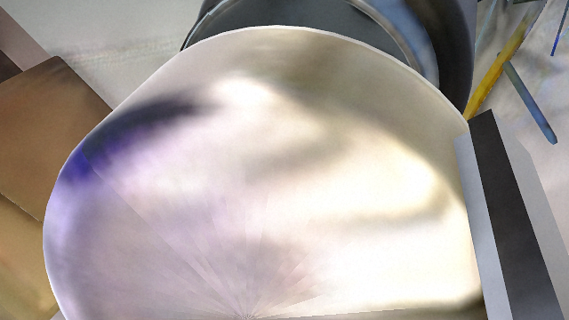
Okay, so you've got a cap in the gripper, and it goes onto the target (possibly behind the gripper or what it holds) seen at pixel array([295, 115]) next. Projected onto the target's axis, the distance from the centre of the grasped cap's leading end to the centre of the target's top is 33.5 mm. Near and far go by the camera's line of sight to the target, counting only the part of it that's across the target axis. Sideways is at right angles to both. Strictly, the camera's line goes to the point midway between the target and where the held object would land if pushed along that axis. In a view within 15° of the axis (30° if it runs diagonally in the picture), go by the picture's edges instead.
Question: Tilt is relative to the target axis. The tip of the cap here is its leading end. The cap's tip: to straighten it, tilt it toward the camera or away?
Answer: Away, by 6°.

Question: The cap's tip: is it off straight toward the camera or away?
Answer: Toward, by 6°.

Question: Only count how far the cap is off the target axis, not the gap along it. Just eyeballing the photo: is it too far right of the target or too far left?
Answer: It's too far right.

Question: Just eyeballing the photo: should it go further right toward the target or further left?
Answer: It should go further left.

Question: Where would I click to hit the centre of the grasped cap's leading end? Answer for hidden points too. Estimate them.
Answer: (297, 210)

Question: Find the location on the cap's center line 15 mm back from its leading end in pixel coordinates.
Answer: (272, 264)

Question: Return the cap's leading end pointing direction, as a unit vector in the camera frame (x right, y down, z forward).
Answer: [0.28, -0.51, 0.82]

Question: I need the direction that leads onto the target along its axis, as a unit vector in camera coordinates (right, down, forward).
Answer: [0.26, -0.42, 0.87]

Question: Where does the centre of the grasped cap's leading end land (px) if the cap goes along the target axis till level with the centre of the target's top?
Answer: (334, 136)

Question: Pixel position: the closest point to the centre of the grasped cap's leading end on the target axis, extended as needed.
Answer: (249, 184)

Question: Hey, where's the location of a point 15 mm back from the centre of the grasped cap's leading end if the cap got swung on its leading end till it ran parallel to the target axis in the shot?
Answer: (273, 257)
